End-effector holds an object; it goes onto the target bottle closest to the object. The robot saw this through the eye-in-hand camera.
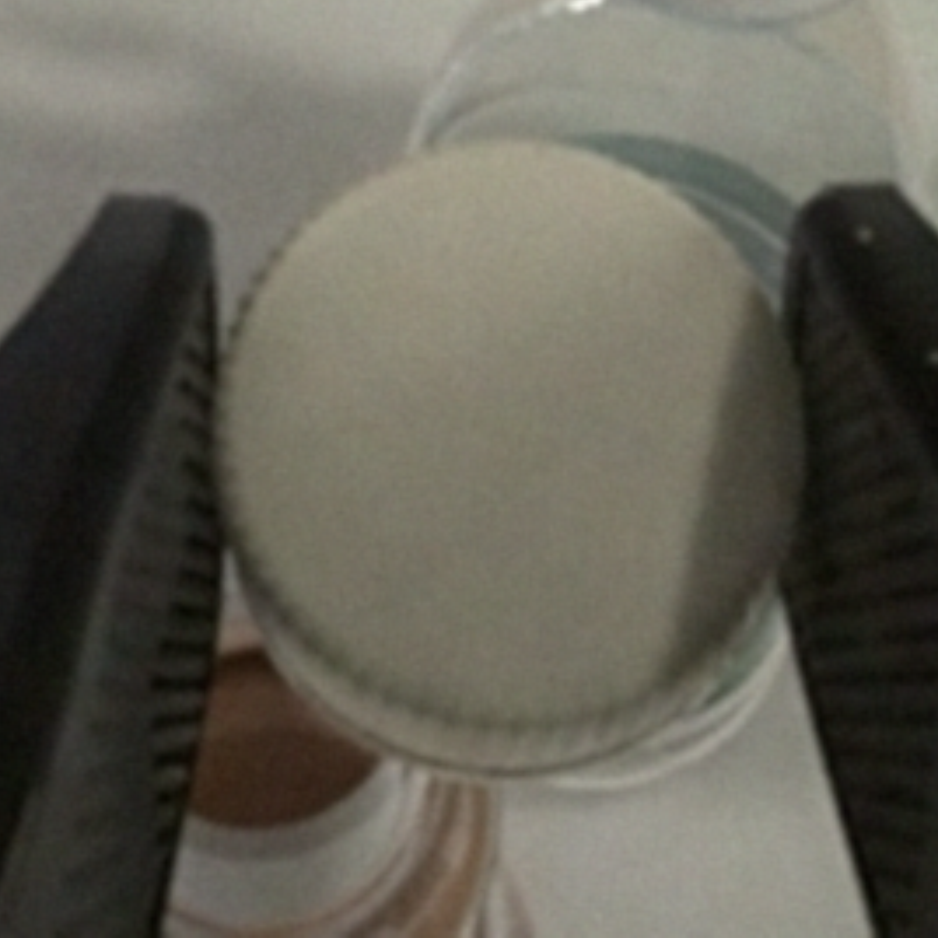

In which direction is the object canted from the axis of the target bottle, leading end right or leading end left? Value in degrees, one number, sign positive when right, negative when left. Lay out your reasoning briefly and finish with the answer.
Leading end at (499, 488)
10 mm back along its center line: (504, 438)
If it were straight, that would be at (511, 403)
The difference has a component of 6.7 px left
At about 18.41 px/mm, that's 6.7 / 18.41 = 0.4 mm
Its rear end leans asin(0.4 / 10) = 2° that way, so its leading end points right
Answer: +2
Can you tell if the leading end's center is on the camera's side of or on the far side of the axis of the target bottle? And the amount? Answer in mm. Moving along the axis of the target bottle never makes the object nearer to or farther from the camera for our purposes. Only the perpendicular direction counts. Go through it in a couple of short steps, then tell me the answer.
Leading end at (499, 488), target bottle at (260, 673)
Gap along the axis ≈ 36.0 mm
Pushed straight on, it lands at (464, 728)
Its miss has a component of 43.1 px towards the camera
Scale that way ≈ 14.26 px/mm
Offset = 43.1 / 14.26 = 3.0 mm
Answer: camera's side, 3.0 mm
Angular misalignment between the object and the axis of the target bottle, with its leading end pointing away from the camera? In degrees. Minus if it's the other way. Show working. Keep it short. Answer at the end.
Leading end at (499, 488)
10 mm back along its center line: (504, 438)
If it were straight, that would be at (511, 403)
The difference has a component of 33.8 px towards the camera
At about 16.85 px/mm, that's 33.8 / 16.85 = 2.0 mm
Its rear end leans asin(2.0 / 10) = 12° that way, so its leading end points away from the camera
Answer: +12
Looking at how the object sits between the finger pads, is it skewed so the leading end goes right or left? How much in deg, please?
0°
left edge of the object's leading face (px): (227, 476)
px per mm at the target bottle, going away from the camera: 14.1
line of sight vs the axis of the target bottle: 22°
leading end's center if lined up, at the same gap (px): (251, 427)
